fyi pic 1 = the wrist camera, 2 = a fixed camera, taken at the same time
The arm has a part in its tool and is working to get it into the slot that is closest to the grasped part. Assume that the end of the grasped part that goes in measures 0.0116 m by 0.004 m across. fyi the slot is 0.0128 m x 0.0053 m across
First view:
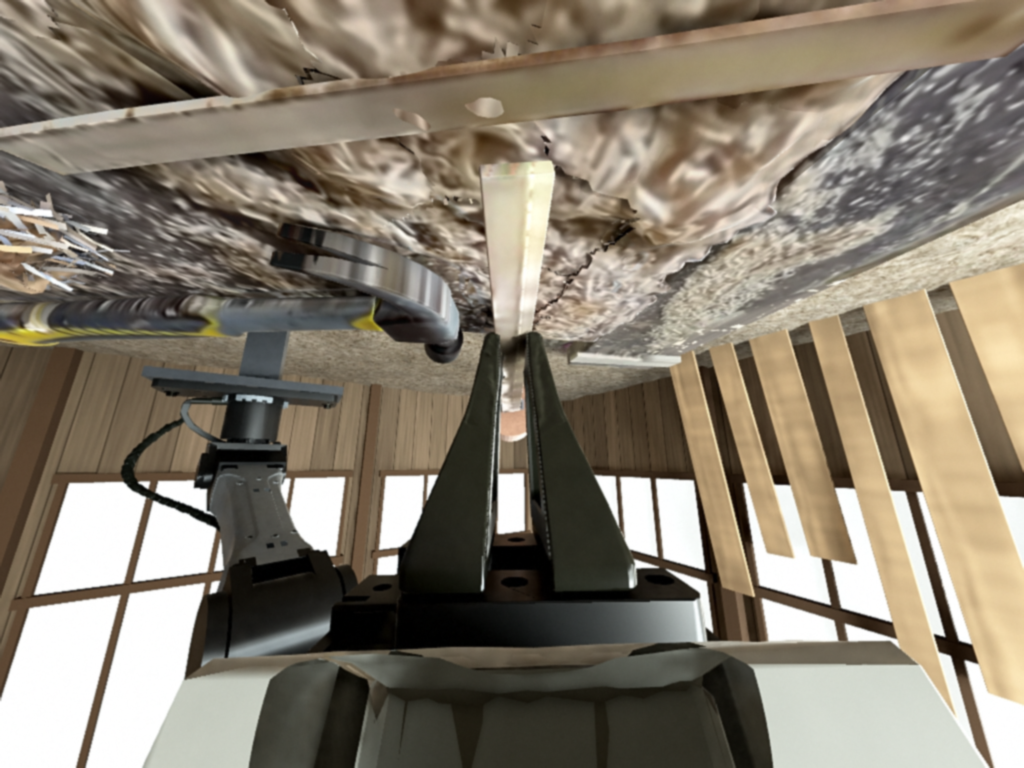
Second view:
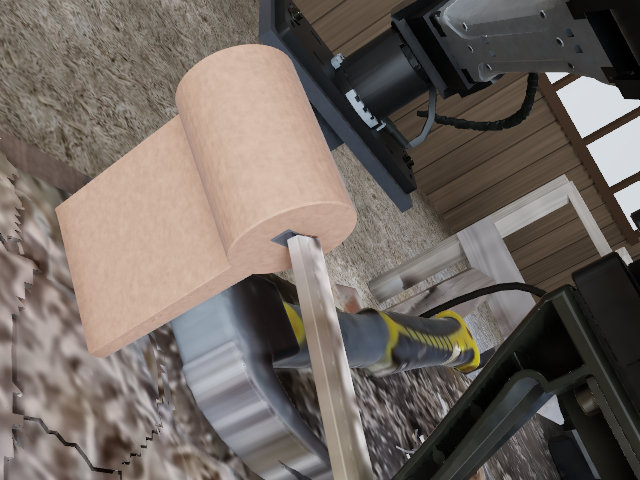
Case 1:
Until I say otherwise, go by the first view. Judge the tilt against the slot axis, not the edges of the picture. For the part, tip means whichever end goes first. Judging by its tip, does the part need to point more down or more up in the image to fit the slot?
up
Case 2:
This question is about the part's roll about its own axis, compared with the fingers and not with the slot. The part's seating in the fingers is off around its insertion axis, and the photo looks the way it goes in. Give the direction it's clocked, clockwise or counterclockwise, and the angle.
counterclockwise, 7.0°
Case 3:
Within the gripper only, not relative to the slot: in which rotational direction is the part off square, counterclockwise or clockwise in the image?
Counterclockwise
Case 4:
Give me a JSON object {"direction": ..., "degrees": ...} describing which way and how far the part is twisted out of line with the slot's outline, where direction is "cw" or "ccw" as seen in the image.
{"direction": "ccw", "degrees": 7.5}
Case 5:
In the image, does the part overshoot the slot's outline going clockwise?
No.
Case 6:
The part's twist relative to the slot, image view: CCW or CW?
CCW
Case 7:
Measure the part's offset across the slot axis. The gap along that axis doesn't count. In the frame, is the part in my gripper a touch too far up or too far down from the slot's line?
down
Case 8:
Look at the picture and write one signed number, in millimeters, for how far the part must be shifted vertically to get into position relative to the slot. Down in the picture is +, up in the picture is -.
-2.8 mm
